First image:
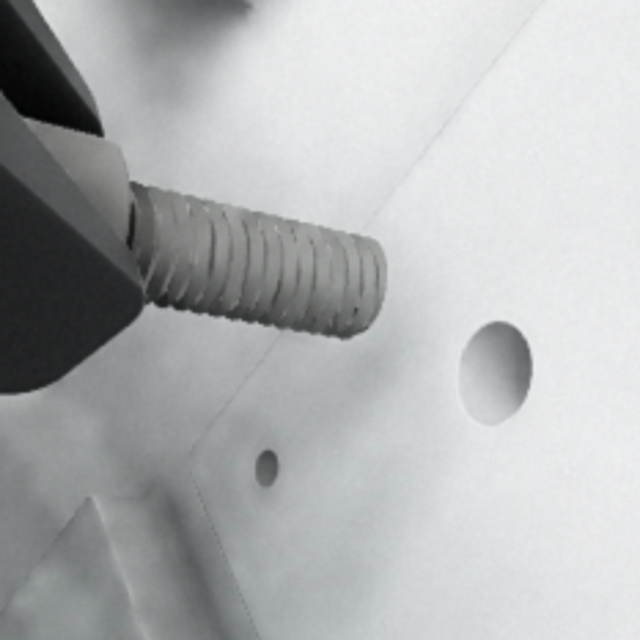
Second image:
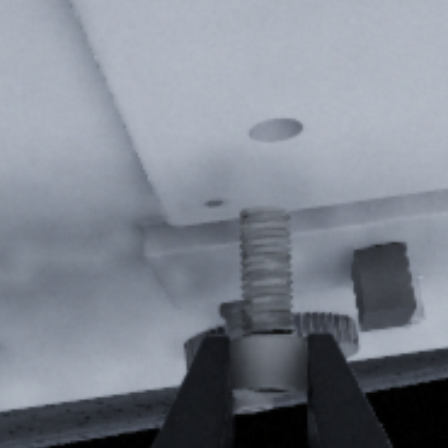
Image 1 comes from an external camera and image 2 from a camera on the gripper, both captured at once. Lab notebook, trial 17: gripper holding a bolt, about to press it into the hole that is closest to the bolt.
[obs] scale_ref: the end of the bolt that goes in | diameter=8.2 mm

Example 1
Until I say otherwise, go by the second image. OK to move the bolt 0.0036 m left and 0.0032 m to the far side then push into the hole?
No. That move goes the wrong way. Tilt the bolt's tail end 6.5 deg right and 5.5 deg to the near side, pivoting on its leading end. Shift the bolt 0.0036 m right and 0.0032 m to the far side. Then guide it straight in.
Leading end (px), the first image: (359,289)
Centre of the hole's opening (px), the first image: (492,373)
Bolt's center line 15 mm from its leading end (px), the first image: (169,250)
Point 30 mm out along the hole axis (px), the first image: (177,321)
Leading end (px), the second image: (264,212)
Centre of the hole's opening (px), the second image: (275,131)
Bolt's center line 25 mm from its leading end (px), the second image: (269,370)
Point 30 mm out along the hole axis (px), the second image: (301,306)
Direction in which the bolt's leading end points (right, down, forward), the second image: [-0.03, -0.99, 0.13]
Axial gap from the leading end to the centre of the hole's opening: 0.0149 m
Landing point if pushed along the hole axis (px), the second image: (252,126)
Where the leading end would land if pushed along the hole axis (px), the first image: (496,318)
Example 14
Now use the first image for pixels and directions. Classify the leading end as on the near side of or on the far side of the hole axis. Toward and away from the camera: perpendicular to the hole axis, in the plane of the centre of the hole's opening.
Far side
